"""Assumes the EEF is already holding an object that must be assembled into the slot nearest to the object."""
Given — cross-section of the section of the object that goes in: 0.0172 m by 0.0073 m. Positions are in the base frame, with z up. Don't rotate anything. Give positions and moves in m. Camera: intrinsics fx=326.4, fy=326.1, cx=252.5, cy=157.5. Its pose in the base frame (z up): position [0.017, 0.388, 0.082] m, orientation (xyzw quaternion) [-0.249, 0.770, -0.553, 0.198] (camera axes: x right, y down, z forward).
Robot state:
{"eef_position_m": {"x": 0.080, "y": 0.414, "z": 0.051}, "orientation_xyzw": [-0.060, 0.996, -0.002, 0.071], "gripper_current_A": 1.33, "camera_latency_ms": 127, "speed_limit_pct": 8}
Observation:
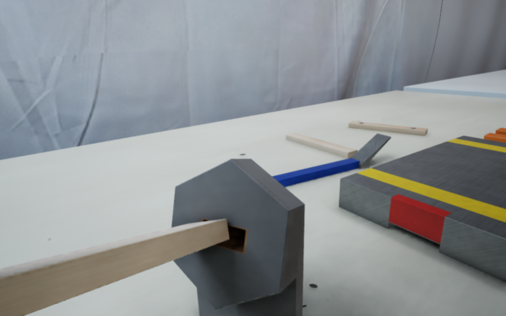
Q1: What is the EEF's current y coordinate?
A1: 0.414 m

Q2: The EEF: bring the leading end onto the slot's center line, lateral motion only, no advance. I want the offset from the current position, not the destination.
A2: {"x": -0.005, "y": -0.001, "z": -0.001}
